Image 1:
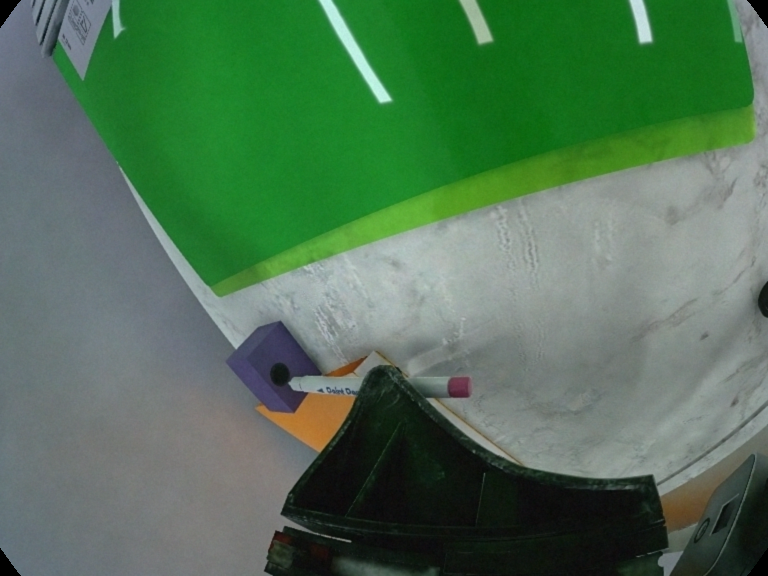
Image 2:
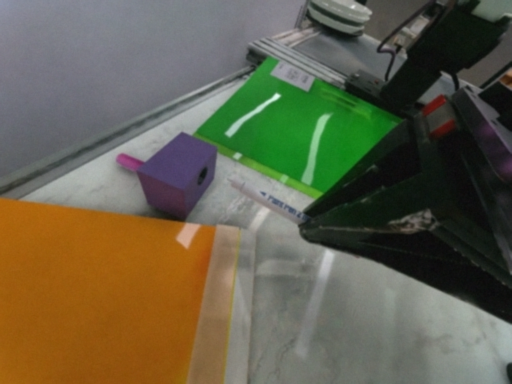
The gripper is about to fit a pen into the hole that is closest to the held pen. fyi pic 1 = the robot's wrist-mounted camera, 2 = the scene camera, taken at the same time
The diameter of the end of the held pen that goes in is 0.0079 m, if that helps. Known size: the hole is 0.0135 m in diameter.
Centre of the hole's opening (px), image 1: (280, 374)
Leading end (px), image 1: (289, 383)
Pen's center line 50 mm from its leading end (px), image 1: (356, 387)
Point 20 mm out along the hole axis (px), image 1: (298, 373)
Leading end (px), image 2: (227, 177)
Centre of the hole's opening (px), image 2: (202, 176)
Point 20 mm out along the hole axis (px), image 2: (226, 186)
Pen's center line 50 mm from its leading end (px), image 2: (287, 211)
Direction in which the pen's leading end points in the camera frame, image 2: [-0.87, -0.48, 0.06]
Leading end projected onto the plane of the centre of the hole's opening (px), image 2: (203, 167)
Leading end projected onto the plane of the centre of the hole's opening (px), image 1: (272, 383)

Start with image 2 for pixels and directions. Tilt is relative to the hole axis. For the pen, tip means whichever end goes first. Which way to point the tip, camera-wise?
Toward the camera.

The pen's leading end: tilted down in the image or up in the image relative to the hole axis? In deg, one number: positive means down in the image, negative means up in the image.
-6

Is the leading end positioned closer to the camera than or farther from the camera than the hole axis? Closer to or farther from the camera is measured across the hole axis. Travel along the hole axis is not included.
Closer

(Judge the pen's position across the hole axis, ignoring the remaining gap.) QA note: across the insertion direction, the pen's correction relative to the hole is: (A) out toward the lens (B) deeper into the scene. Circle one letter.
B

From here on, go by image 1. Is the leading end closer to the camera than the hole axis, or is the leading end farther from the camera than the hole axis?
Closer
